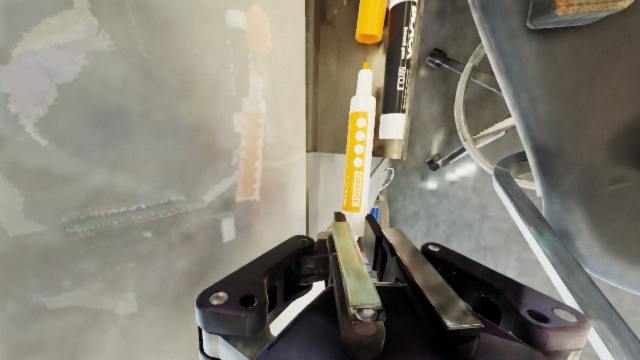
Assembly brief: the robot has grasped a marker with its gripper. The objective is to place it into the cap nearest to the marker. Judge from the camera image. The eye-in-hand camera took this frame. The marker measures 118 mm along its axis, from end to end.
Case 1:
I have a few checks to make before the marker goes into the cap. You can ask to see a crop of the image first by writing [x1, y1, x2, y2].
[310, 10, 420, 120]
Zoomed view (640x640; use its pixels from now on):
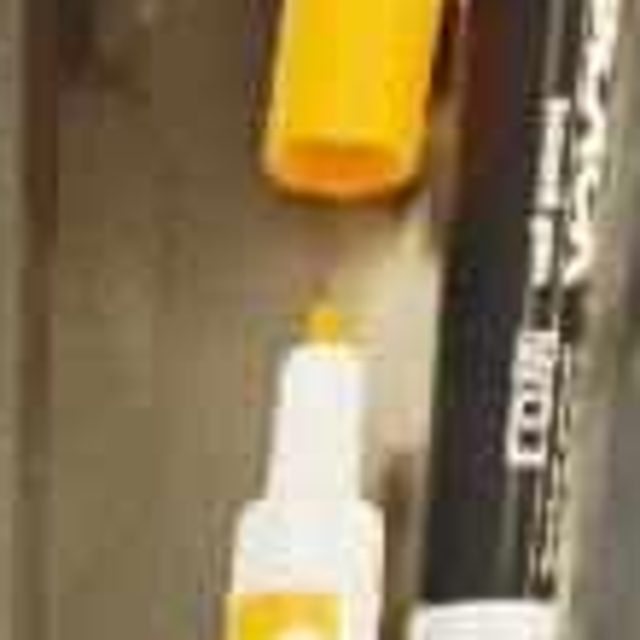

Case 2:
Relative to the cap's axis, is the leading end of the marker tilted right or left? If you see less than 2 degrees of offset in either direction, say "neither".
left

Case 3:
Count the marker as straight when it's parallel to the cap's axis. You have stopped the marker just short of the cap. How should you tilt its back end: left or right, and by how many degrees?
Left, 3.0°

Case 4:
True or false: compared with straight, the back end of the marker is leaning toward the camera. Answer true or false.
true

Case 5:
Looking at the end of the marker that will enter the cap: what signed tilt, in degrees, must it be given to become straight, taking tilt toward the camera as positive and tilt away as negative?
13.0°

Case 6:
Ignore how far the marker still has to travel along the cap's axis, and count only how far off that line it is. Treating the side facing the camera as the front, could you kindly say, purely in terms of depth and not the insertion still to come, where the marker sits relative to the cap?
In front of it

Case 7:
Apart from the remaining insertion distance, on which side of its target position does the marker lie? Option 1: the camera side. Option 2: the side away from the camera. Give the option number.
1

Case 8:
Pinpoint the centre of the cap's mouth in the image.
(339, 167)

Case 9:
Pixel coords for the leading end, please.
(328, 307)

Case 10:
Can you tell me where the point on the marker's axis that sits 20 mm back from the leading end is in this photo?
(314, 475)

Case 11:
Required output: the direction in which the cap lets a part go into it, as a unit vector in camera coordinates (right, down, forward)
[0.11, -0.97, -0.21]

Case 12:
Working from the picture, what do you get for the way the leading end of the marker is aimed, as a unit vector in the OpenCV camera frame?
[0.09, -1.00, 0.02]

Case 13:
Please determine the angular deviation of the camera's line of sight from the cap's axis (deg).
70.2

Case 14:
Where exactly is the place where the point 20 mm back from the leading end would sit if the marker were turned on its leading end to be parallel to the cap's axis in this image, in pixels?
(304, 485)

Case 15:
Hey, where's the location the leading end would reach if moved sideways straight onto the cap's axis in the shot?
(318, 318)

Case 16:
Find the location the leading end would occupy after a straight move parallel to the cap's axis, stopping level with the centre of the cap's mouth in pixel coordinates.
(350, 151)

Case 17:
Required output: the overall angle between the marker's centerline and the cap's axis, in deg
13.4
